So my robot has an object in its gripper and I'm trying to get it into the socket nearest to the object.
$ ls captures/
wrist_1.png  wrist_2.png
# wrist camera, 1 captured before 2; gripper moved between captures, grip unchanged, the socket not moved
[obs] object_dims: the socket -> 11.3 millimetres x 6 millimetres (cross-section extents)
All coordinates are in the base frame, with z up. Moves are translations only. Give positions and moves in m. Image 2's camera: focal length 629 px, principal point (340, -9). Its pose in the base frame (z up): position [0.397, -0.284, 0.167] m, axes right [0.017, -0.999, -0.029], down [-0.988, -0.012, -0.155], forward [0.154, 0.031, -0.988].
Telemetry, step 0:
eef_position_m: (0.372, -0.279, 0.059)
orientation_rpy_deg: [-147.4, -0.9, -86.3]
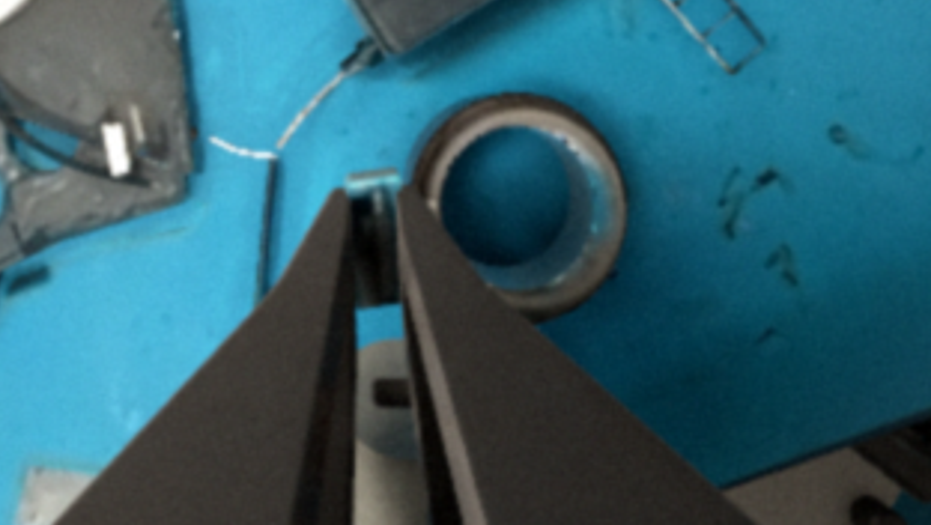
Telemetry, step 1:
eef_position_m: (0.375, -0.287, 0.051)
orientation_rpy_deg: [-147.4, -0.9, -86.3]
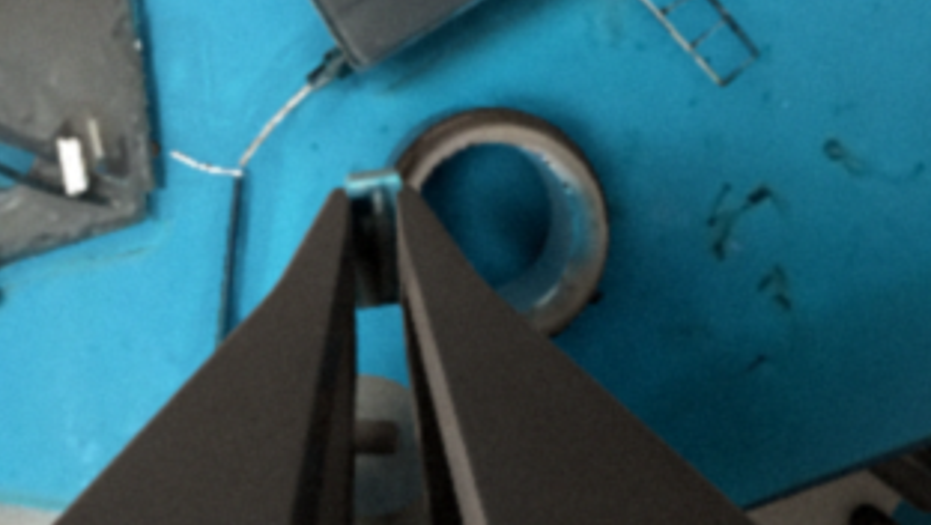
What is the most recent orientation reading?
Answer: [-147.4, -0.9, -86.3]
